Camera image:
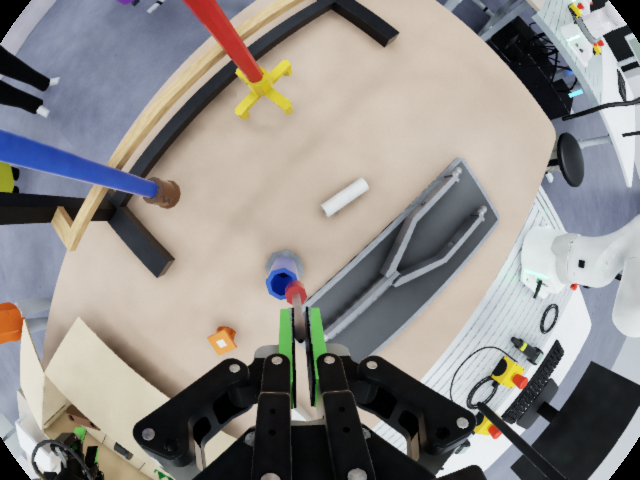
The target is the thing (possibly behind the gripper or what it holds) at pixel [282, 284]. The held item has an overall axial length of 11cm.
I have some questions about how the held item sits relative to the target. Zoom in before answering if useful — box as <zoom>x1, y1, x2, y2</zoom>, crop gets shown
<zoom>230, 240, 330, 340</zoom>
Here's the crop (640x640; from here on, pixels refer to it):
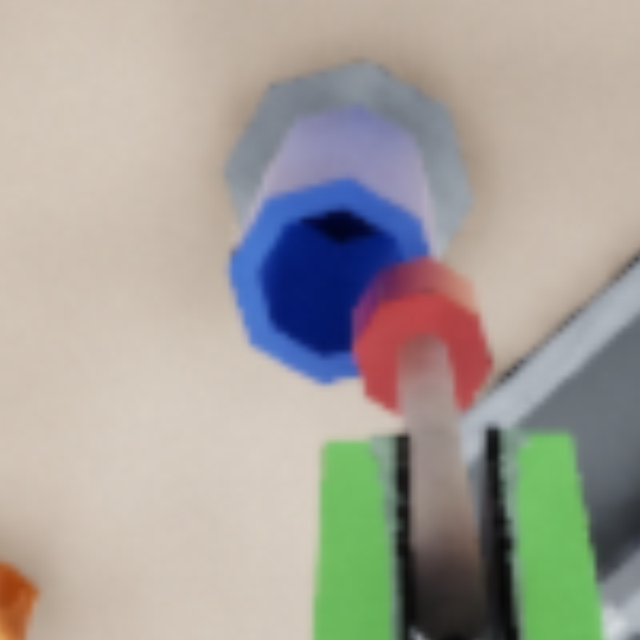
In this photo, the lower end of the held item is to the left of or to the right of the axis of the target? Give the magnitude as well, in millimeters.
12.5 mm right
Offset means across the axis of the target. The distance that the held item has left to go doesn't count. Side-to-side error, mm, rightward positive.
12.5 mm
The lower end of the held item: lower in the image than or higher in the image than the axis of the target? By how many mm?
5.3 mm lower
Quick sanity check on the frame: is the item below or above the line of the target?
Below
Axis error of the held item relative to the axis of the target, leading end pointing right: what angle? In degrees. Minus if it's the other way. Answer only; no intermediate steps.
0
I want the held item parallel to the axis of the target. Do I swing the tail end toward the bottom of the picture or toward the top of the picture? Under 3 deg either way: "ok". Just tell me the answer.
ok
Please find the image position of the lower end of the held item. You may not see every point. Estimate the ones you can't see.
(419, 318)
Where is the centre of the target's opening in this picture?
(334, 283)
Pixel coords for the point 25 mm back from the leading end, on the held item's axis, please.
(424, 366)
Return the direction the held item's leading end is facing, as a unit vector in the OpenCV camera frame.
[-0.12, -0.07, 0.99]
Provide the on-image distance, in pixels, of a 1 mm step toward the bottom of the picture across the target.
6.5
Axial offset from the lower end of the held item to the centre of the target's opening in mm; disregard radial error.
Can't tell exactly from nearly end-on: about 0 to 17 mm. A look from the side would settle it.
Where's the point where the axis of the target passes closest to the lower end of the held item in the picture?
(333, 285)
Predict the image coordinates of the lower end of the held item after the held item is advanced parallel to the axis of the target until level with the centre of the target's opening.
(419, 316)
